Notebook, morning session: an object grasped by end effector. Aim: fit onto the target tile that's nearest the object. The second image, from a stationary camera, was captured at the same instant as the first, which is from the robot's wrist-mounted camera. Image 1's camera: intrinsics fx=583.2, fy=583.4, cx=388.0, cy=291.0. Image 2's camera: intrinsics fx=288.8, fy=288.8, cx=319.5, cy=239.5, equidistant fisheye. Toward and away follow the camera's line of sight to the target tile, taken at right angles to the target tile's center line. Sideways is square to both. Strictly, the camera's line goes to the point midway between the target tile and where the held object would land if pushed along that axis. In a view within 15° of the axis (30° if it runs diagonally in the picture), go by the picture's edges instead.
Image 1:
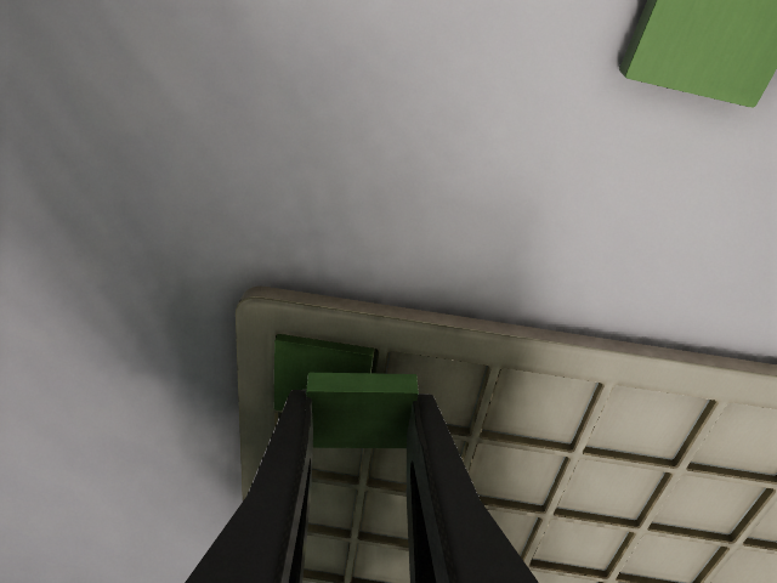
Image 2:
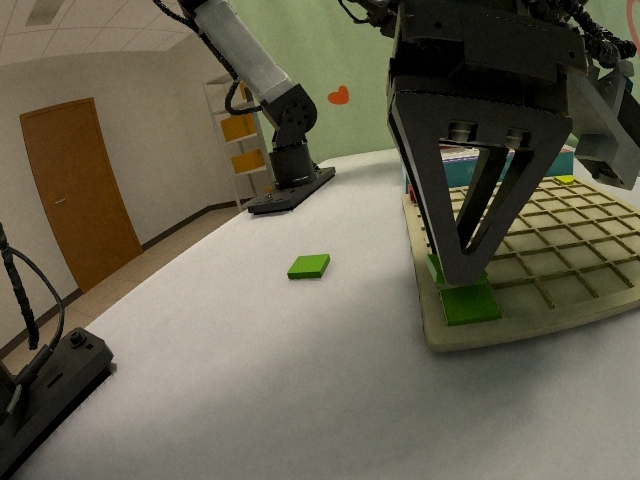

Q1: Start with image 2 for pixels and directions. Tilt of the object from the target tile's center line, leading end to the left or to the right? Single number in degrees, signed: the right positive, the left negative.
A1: -9

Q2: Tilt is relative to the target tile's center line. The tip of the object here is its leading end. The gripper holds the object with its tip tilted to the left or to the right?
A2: The tip is tilted to the left.

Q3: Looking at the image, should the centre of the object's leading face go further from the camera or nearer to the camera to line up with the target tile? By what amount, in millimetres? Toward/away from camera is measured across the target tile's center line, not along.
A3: nearer, 10.3 mm

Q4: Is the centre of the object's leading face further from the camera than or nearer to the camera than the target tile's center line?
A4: further

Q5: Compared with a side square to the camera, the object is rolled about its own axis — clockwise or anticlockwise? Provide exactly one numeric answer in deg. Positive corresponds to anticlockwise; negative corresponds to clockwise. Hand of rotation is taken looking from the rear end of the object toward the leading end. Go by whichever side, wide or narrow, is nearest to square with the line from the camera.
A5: 19

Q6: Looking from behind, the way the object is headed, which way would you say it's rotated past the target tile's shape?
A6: Counterclockwise.

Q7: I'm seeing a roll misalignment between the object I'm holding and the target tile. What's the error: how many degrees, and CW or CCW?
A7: 3° CCW

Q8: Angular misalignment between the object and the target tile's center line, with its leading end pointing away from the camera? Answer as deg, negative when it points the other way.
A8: -11

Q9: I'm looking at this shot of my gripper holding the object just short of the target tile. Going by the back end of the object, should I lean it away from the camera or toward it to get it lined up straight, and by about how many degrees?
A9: Toward the camera, 11°
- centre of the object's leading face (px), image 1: [361, 403]
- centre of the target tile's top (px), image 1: [320, 384]
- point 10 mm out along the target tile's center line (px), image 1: [312, 412]
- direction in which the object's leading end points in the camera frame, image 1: [-0.02, -0.72, 0.69]
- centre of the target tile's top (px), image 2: [468, 301]
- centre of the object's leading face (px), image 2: [454, 273]
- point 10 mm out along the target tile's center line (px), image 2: [469, 283]
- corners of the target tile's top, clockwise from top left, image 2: [439, 289], [486, 282], [501, 314], [447, 322]
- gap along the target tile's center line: 9.2 mm
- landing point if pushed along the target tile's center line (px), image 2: [454, 288]
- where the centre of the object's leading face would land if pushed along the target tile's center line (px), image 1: [366, 377]
